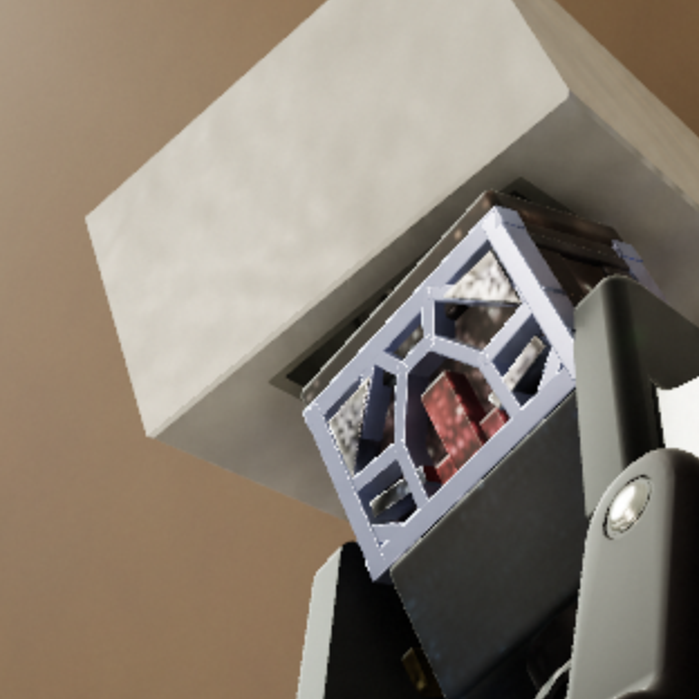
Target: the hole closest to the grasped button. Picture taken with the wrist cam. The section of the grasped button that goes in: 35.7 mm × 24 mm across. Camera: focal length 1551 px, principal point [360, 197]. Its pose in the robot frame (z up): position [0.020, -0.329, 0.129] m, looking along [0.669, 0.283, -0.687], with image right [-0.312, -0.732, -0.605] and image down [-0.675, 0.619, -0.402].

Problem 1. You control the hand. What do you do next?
Swing the grasped button's back end 3° left and 4° towards the camera, pivoting on its leading end. Turn it 11° clockwise, as seen from its back end. Move the grasped button 7.9 mm away from the camera. Then push it straight in.
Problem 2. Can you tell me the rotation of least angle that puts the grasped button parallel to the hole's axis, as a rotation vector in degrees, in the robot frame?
[0, 5, -1]
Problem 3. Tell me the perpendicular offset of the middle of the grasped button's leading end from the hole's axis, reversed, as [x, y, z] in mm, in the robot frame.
[0.0, 3.0, -7.3]
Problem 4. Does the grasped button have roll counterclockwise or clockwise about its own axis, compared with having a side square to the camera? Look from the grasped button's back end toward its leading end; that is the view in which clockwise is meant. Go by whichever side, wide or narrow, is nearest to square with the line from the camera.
Counterclockwise
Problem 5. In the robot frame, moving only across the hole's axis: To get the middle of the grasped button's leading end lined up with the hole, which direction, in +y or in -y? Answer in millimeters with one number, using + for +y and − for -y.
+3.0
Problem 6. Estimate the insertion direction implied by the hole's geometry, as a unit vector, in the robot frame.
[1.00, 0.00, 0.00]
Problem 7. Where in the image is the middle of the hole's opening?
[458, 320]
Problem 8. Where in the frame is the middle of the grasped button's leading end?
[454, 308]
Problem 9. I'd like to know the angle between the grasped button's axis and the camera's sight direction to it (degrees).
57°
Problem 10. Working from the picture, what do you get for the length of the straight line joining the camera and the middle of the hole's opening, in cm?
18.7 cm
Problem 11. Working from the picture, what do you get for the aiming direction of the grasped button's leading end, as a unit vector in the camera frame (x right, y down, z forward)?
[-0.38, -0.69, 0.61]
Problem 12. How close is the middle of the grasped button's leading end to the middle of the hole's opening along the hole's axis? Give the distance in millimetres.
3.9 mm
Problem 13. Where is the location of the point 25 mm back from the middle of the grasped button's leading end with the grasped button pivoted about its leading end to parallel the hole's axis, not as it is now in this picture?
[539, 482]
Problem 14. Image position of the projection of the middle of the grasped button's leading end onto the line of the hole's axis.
[470, 345]
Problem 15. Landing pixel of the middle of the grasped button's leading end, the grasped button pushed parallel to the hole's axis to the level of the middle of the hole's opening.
[442, 283]
